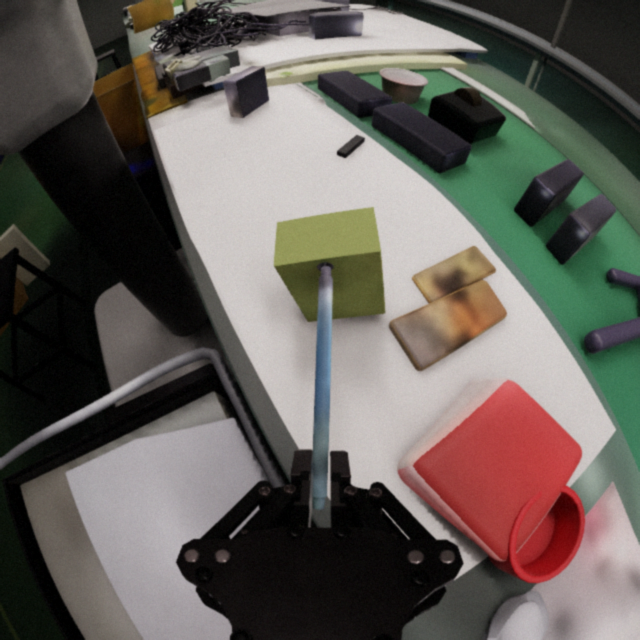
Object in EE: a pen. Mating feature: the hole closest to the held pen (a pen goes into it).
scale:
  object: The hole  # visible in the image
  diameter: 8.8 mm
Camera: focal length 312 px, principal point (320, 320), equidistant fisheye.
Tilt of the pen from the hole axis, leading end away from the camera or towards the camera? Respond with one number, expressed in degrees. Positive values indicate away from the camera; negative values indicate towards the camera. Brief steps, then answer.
If it were straight, the pen would be seen about 56° from end-on
It's seen about 61° from end-on
Its tail end leans 61 - 56 = 5° away from the camera, so its leading end points towards the camera
Answer: -5
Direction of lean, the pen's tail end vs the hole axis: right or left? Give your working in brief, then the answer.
Leading end at (326, 268)
50 mm back along its center line: (323, 352)
If it were straight, that would be at (328, 349)
The difference has a component of 5.3 px left
At about 1.92 px/mm, that's 5.3 / 1.92 = 2.8 mm
Its tail end leans asin(2.8 / 50) = 3° that way, so its leading end points right
Answer: left
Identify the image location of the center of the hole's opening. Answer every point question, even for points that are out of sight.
(325, 267)
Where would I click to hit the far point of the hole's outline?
(325, 271)
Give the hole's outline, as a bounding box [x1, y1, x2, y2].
[317, 262, 332, 271]
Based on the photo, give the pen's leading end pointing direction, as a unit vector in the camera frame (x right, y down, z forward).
[0.03, -0.94, 0.33]
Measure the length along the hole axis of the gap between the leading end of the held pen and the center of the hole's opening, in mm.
2.9 mm
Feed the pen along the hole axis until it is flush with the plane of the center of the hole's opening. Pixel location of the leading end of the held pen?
(326, 264)
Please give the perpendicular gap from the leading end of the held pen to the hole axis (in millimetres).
2.8 mm
